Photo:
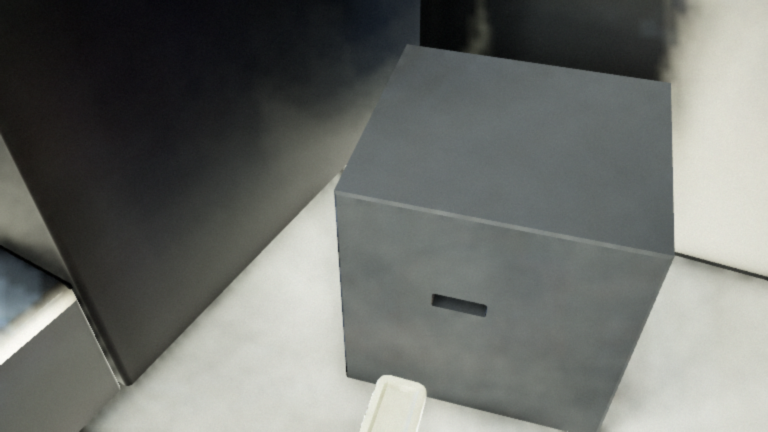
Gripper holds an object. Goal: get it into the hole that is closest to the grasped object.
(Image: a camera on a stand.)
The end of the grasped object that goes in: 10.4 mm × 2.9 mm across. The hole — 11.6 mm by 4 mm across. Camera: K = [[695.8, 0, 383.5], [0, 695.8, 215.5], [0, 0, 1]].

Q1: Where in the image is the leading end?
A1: [404, 383]
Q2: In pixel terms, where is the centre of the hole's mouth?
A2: [458, 305]
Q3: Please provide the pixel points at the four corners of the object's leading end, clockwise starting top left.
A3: [380, 372], [428, 385], [427, 394], [379, 381]
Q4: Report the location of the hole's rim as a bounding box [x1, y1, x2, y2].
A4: [430, 293, 487, 317]
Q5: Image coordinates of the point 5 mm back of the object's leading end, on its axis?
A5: [396, 405]
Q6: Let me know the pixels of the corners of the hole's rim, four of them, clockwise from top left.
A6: [431, 293], [487, 305], [485, 317], [430, 305]
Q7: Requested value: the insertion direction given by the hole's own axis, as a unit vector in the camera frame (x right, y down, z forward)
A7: [0.27, -0.67, 0.69]
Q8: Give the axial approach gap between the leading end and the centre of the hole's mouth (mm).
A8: 20 mm
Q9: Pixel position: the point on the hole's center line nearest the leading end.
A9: [437, 386]
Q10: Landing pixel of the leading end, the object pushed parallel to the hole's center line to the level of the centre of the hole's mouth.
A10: [427, 304]
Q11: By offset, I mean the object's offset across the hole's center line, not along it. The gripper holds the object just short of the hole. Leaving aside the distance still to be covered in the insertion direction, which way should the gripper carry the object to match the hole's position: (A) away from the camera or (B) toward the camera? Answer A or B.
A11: B
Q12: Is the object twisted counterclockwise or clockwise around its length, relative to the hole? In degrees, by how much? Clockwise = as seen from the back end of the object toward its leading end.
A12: Clockwise, 1°
